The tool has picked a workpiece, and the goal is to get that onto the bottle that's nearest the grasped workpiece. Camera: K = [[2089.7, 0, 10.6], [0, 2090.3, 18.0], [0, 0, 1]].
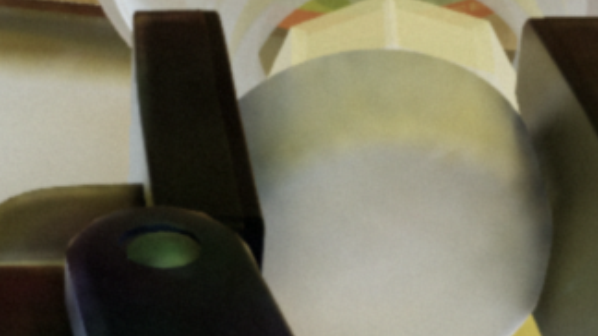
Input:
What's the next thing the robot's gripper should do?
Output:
Tilt the workpiece's rear end 6 deg left and 2 deg to the far side, pivoting on its leading end. Shift the workpiece 2.7 mm right. Then slide it straight on.
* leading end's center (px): (362, 186)
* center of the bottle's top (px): (394, 153)
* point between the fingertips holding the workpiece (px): (358, 122)
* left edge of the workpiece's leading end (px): (192, 203)
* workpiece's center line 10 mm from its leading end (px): (379, 265)
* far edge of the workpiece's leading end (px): (371, 313)
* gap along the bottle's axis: 3.7 mm
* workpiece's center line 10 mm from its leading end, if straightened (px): (366, 270)
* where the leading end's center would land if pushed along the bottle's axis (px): (361, 157)
